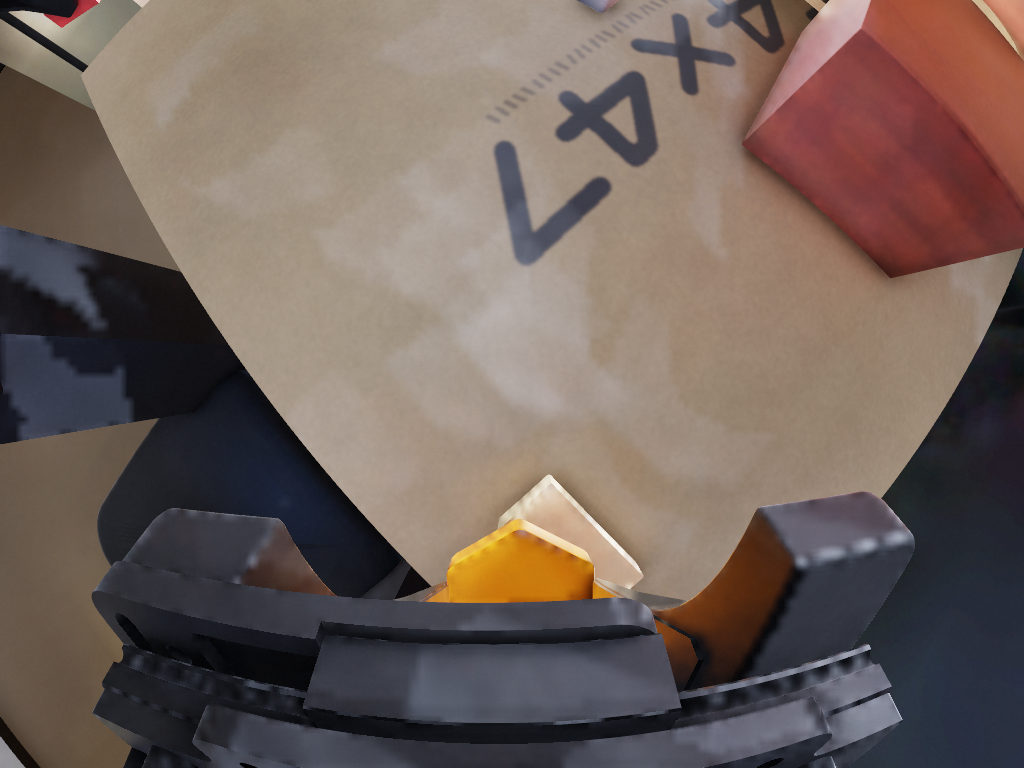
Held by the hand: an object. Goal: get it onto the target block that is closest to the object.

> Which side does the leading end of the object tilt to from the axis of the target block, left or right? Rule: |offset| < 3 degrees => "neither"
neither
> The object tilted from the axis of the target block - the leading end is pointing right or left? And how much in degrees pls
Left, 1 degree
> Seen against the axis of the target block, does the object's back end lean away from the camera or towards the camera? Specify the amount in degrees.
Towards, 5 degrees
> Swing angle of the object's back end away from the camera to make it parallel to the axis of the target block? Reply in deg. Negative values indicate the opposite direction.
5
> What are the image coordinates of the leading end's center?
(520, 590)
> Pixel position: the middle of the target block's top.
(573, 556)
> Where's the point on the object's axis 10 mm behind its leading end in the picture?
(521, 601)
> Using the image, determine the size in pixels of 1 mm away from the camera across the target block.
2.3
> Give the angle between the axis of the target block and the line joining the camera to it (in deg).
24 degrees
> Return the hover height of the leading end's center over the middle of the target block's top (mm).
22.7 mm
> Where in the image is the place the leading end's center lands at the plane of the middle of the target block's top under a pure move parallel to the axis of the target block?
(520, 565)
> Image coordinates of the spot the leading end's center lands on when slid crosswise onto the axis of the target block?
(580, 580)
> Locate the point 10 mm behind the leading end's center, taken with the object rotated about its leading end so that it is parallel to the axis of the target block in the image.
(521, 604)
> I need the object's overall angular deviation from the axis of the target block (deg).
6 degrees
